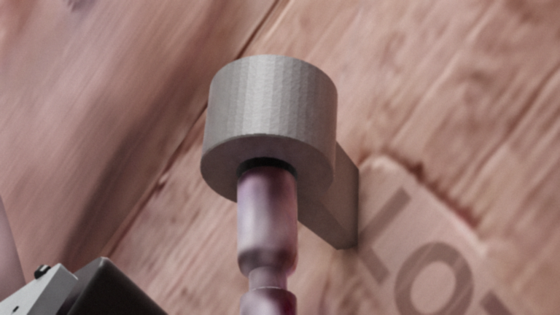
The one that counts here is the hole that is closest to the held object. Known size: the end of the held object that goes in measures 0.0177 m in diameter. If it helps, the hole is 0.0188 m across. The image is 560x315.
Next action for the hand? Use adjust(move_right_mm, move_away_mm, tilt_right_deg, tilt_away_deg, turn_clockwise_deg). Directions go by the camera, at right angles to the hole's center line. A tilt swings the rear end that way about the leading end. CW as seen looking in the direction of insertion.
adjust(-0.1, 1.8, -5, -1, 0)
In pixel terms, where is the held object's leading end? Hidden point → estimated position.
(266, 180)
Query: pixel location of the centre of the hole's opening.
(266, 174)
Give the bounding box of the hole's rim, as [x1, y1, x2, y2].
[236, 157, 297, 190]
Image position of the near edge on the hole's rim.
(268, 156)
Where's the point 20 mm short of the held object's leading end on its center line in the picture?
(267, 239)
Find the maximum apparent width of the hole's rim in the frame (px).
62
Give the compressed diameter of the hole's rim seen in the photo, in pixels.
34
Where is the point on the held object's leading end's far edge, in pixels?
(265, 195)
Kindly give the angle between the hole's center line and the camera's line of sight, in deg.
57
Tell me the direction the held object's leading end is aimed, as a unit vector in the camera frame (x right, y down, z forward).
[-0.01, -0.84, 0.54]
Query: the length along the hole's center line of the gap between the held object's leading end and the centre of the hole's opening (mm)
4
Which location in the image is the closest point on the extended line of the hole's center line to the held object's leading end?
(266, 184)
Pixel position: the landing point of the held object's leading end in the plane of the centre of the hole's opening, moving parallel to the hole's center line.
(267, 171)
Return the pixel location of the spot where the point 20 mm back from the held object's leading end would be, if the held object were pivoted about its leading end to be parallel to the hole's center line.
(261, 238)
